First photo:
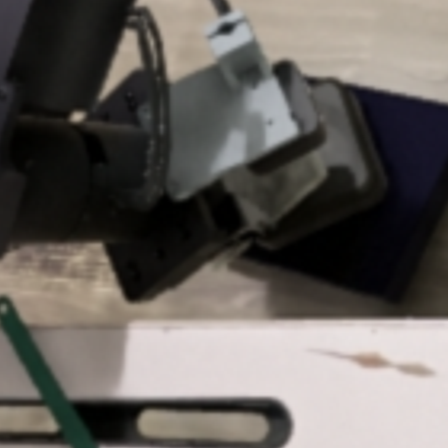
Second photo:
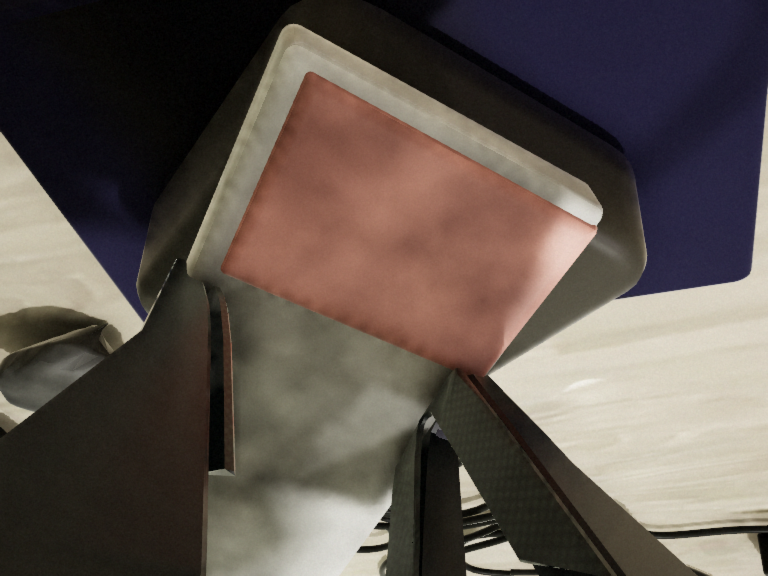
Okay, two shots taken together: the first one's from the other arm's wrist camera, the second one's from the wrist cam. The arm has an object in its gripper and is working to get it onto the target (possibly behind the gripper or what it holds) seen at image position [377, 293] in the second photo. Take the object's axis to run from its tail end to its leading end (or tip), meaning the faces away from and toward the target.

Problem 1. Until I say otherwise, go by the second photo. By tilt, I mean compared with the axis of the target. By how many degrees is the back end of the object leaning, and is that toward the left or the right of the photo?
7°, toward the right.
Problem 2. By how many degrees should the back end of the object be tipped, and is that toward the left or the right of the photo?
7°, toward the left.
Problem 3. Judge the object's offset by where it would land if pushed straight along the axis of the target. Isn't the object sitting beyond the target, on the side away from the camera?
No
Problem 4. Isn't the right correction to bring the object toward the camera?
No
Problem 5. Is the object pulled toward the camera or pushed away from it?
pulled
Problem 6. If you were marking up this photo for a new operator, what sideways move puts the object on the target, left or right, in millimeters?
Right, 9.8 mm
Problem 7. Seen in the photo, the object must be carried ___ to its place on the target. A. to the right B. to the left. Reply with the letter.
A
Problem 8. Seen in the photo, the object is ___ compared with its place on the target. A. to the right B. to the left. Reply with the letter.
B
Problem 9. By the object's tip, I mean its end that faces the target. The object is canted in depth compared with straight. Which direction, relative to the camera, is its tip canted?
Away from the camera
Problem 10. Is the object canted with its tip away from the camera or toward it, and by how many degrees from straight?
Tip away from the camera, 23°
